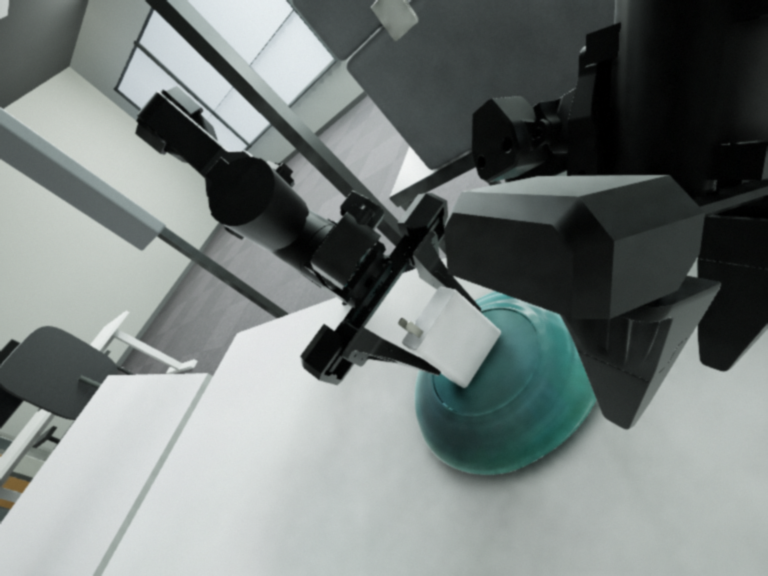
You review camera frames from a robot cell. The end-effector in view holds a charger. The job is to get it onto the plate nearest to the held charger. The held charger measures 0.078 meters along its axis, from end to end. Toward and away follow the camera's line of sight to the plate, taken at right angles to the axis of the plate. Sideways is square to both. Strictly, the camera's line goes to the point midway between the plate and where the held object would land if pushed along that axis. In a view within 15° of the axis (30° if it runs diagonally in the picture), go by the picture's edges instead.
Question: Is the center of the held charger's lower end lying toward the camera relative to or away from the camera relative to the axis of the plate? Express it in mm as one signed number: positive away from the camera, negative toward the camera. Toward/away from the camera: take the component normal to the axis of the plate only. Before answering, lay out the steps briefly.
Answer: Leading end at [475, 355], plate at [480, 359]
Gap along the axis ≈ 1.9 mm
Pushed straight on, it lands at [476, 356]
Its miss has a component of 5.1 px away from the camera
Scale that way ≈ 0.87 px/mm
Offset = 5.1 / 0.87 = 5.9 mm
Final answer: 5.9

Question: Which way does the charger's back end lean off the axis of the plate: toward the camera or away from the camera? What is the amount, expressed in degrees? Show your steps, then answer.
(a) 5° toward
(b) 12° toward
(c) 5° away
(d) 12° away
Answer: Leading end at [475, 355]
50 mm back along its center line: [437, 324]
If it were straight, that would be at [441, 325]
The difference has a component of 3.5 px away from the camera
At about 0.78 px/mm, that's 3.5 / 0.78 = 4.5 mm
Its back end leans asin(4.5 / 50) = 5° that way, so its leading end points toward the camera
Final answer: c

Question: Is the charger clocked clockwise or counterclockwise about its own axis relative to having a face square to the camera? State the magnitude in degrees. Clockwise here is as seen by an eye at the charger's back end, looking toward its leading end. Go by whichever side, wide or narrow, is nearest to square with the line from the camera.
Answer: Counterclockwise, 11°

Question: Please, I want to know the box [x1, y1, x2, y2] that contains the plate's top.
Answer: [428, 304, 545, 423]

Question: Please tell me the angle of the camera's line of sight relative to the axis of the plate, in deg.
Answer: 44°

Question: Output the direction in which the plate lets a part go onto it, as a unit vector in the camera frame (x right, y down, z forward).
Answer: [0.65, 0.58, 0.49]

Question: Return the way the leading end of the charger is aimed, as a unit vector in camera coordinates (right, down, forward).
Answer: [0.71, 0.58, 0.41]

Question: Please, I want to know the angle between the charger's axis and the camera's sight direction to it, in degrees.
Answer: 50°
